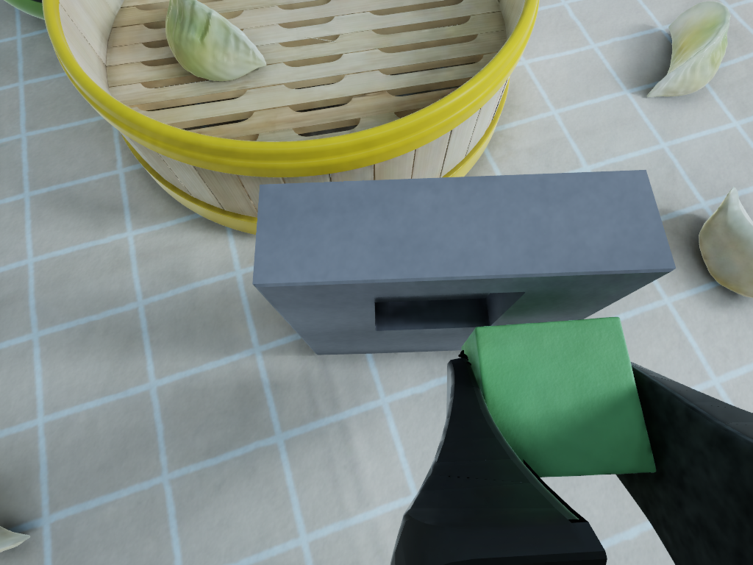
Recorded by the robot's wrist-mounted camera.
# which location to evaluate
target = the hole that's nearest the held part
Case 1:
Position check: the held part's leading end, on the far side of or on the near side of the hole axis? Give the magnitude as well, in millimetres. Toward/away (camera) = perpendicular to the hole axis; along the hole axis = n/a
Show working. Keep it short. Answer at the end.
Leading end at (528, 333), hole at (439, 314)
Gap along the axis ≈ 8.2 mm
Pushed straight in, it lands at (524, 305)
Its miss has a component of 0.5 px to the near side
Scale that way ≈ 0.87 px/mm
Offset = 0.5 / 0.87 = 0.6 mm
Final answer: 0.6 mm to the near side

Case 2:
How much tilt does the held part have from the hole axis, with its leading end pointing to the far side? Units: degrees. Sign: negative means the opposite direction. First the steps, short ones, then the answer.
If it were straight, the held part would be seen about 79° from end-on
It's seen about 81° from end-on
Its tail end leans 81 - 79 = 2° to the far side, so its leading end points to the near side
Final answer: -2

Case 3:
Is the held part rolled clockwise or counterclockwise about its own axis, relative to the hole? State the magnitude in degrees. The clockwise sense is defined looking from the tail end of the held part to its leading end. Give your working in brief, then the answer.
Across its leading end, its midline runs from (466, 337) to (592, 328)
Matched to the hole, that would run from (467, 336) to (590, 329)
So it's rolled about 5° counterclockwise
Final answer: 5° counterclockwise

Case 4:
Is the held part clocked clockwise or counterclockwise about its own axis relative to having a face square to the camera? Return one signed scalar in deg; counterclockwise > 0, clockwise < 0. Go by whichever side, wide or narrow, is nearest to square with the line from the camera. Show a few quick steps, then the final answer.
Across its leading end, its midline runs from (466, 337) to (592, 328)
Square to the camera, that would run from (466, 340) to (597, 325)
So it's rolled about 15° clockwise
Final answer: -15

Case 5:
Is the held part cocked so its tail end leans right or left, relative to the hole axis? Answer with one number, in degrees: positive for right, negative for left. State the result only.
0

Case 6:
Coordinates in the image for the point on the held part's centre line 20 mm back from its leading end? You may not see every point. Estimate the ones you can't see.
(541, 407)

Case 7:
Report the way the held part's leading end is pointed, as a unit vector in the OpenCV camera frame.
[-0.05, -0.95, 0.30]

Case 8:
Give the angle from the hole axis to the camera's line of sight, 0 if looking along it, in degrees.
75

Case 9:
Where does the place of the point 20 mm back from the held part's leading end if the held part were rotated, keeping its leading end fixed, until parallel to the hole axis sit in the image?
(540, 407)
